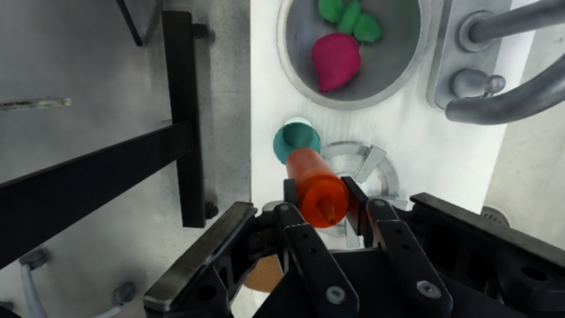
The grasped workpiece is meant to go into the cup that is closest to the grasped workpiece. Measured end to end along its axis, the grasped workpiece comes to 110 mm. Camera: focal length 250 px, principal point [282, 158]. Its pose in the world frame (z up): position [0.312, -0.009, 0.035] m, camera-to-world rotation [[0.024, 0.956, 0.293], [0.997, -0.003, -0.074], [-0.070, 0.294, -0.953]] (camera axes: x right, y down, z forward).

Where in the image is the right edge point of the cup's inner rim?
[319, 146]
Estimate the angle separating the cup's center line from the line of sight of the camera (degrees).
14°
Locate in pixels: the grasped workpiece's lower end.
[304, 165]
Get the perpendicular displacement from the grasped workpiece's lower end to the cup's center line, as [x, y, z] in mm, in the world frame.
[-13.5, -6.8, 0.0]
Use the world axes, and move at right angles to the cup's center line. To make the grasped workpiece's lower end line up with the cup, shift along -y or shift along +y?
-y
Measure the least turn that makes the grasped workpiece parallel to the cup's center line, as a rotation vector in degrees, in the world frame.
[7, 3, 0]
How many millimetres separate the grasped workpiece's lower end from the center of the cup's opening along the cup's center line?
Can't tell exactly when looking along the axis: about 10 to 35 mm. A side view would help.
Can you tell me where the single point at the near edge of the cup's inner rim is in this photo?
[296, 123]
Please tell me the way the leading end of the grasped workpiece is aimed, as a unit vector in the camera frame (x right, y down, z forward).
[-0.05, -0.24, 0.97]
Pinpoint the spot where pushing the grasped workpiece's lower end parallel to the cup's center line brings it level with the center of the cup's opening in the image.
[303, 159]
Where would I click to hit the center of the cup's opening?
[296, 146]
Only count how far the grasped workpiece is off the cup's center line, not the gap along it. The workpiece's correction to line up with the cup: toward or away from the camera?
Toward
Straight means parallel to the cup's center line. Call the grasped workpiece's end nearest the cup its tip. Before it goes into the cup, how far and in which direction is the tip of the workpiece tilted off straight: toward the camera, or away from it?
3° away from the camera
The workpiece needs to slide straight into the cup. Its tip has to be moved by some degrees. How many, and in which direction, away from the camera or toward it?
3 degrees, toward the camera.
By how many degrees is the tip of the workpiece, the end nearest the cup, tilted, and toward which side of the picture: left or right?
7° to the left
